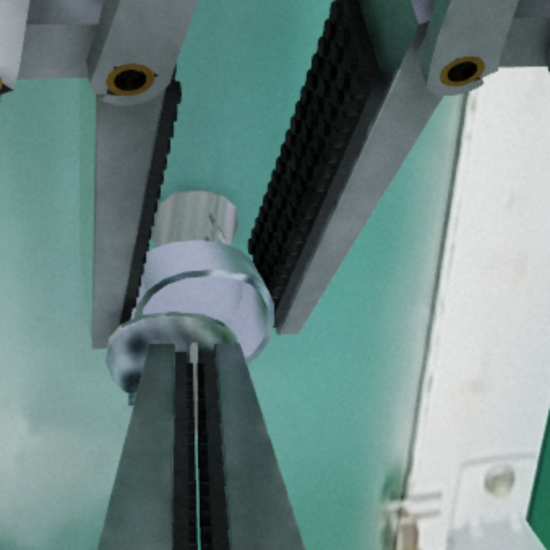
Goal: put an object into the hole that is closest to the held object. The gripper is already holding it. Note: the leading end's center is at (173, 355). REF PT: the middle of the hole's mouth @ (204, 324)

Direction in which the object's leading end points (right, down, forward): [-0.03, -0.58, 0.81]
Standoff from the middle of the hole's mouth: 6.6 mm
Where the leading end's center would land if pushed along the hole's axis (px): (166, 337)

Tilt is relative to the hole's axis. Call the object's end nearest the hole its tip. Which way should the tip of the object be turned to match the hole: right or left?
Left

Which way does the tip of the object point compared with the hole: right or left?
Right

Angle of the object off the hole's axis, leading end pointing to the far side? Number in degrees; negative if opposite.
-4
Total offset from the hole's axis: 7.3 mm
